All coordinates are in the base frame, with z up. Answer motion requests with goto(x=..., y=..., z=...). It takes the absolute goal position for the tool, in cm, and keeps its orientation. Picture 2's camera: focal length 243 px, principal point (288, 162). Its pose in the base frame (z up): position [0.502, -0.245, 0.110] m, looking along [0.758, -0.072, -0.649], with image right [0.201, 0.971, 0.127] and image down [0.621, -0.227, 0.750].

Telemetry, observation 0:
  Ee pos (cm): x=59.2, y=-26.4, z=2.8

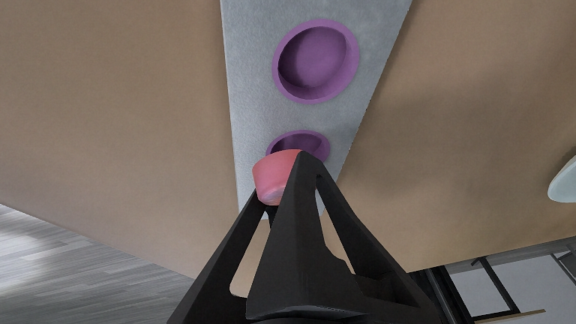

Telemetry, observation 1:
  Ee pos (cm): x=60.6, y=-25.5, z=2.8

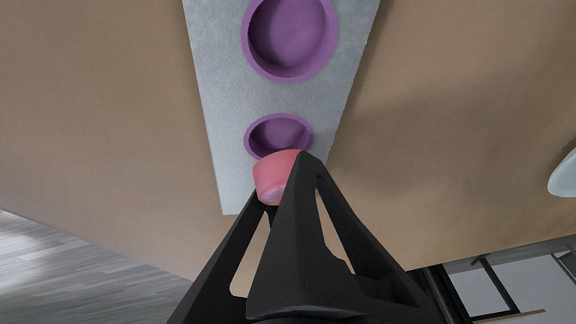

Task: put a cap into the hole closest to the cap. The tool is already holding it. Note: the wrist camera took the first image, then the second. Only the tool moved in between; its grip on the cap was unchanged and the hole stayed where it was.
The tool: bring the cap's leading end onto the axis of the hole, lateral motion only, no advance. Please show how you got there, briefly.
Now at x=60.6, y=-25.5, z=2.8
Move by x=-0.7, y=0.2, z=0.0
x: 60.6 - 0.7 = 59.9
y: -25.5 + 0.2 = -25.3
z: 2.8 + 0.0 = 2.8
Final answer: goto(x=59.9, y=-25.3, z=2.8)
